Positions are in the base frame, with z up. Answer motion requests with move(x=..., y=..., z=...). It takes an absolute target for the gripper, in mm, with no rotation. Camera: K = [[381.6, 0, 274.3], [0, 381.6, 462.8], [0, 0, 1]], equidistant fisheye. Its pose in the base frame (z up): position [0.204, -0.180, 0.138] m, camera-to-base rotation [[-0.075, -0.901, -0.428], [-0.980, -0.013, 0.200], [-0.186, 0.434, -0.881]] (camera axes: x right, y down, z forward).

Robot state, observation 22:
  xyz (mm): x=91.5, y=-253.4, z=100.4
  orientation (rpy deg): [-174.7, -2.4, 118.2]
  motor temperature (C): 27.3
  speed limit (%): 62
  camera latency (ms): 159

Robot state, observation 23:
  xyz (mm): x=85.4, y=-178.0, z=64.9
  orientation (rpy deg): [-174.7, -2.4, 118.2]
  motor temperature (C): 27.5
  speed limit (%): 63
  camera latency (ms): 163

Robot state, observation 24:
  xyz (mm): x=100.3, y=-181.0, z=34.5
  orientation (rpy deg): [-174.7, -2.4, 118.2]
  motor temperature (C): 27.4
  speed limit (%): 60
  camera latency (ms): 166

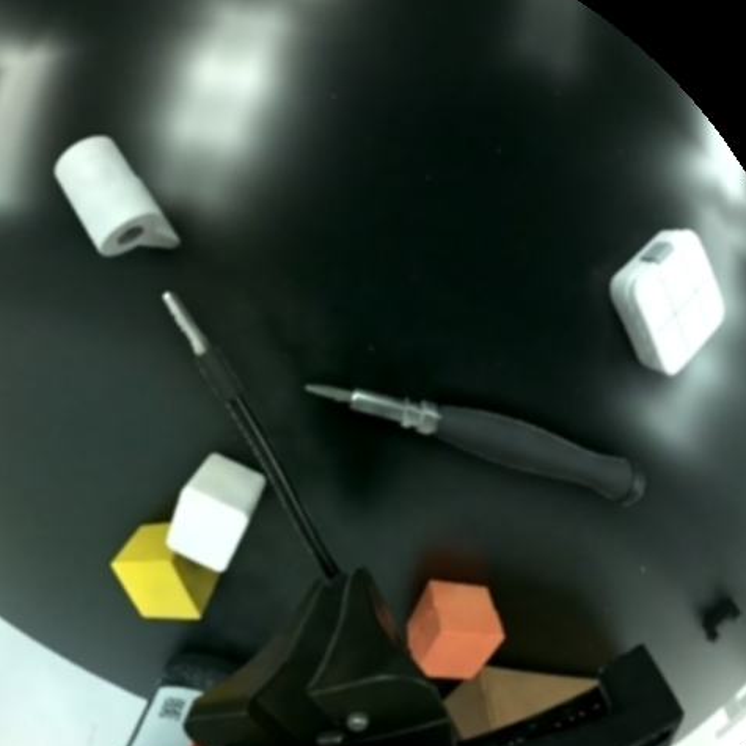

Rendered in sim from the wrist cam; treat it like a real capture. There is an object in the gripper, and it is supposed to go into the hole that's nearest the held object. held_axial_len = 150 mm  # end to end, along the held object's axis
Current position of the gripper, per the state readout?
x=100.3, y=-181.0, z=34.5

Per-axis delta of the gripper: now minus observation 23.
x=14.9, y=-3.0, z=-30.4
